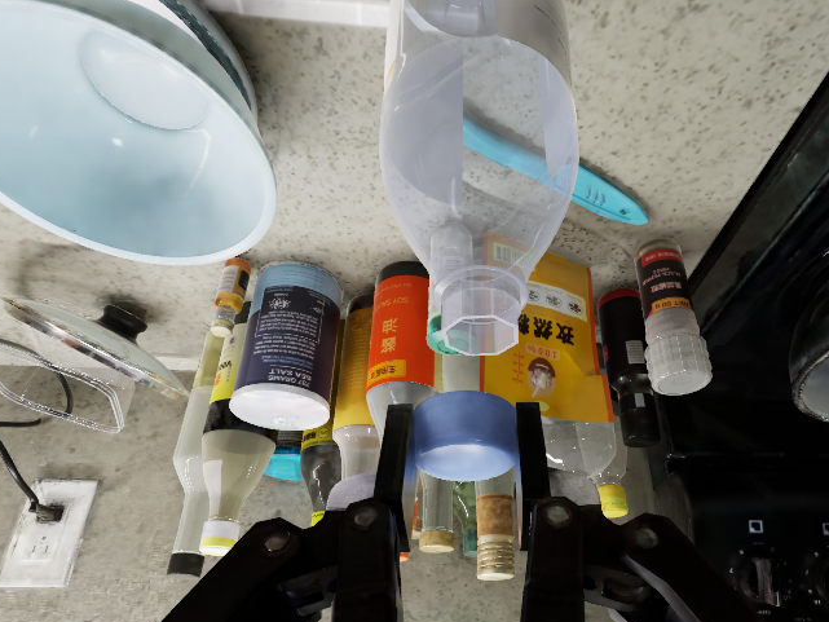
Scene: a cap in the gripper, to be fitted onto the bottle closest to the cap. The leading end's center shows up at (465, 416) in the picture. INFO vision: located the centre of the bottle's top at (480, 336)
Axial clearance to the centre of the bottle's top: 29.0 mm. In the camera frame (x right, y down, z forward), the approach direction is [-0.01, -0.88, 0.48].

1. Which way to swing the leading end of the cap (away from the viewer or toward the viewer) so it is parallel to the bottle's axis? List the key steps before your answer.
If it were straight, the cap would be seen about 66° from end-on
It's seen about 61° from end-on
Its tail end leans 66 - 61 = 5° toward the viewer, so its leading end points away from the viewer
Answer: toward

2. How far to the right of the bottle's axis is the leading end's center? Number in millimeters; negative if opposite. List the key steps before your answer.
Leading end at (465, 416), bottle at (480, 336)
Gap along the axis ≈ 29.0 mm
Pushed straight on, it lands at (465, 336)
Its miss has a component of 15.4 px to the left
Scale that way ≈ 3.02 px/mm
Offset = 15.4 / 3.02 = 5.1 mm
Answer: -5.1
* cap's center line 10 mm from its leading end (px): (465, 446)
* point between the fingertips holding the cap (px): (465, 424)
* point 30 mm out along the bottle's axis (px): (481, 420)
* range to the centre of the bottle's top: 18.7 cm
